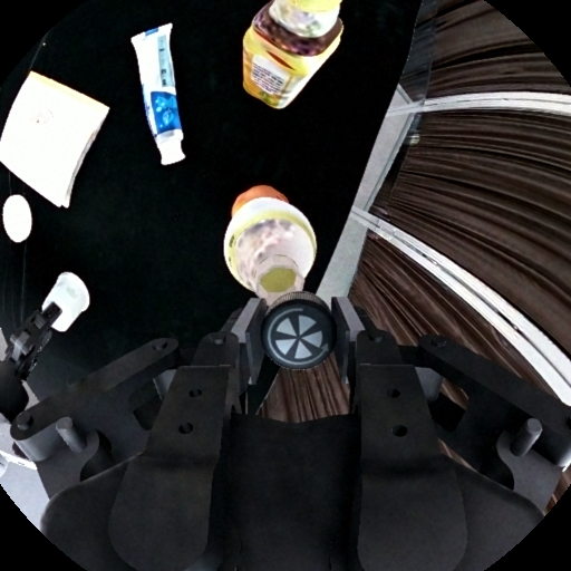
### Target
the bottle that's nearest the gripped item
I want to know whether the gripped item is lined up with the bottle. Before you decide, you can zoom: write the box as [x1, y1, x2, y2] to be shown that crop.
[210, 240, 340, 370]
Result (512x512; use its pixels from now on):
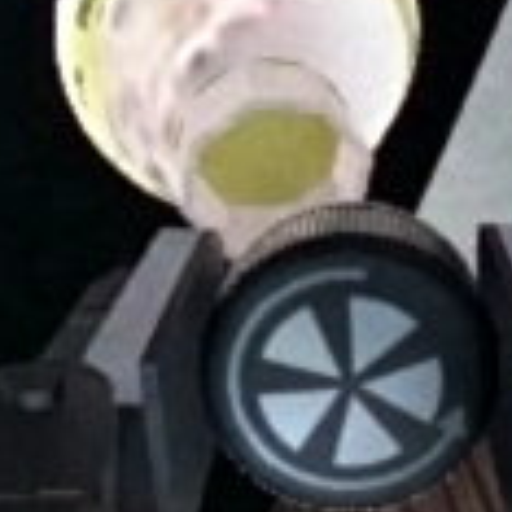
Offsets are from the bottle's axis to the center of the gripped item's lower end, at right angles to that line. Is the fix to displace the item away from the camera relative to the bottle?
No
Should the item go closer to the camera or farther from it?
Closer
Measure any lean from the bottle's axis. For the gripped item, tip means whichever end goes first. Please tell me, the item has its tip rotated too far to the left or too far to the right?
Too far to the right.
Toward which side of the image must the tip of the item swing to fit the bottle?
Left
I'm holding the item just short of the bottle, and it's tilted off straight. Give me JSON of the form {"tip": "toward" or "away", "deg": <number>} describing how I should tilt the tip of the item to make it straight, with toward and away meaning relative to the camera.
{"tip": "toward", "deg": 21}
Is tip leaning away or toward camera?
away
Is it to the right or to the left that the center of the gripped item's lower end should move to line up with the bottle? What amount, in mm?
left, 3.7 mm
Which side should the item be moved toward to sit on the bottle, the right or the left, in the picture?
left
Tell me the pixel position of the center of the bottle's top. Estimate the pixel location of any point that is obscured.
(276, 185)
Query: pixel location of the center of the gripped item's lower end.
(350, 331)
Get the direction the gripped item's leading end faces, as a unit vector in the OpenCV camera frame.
[0.06, -0.18, 0.98]
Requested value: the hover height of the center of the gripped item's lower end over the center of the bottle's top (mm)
20.9 mm
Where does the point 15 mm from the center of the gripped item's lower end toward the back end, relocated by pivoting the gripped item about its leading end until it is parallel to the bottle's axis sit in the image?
(378, 419)
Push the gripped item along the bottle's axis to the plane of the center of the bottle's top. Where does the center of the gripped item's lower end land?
(320, 236)
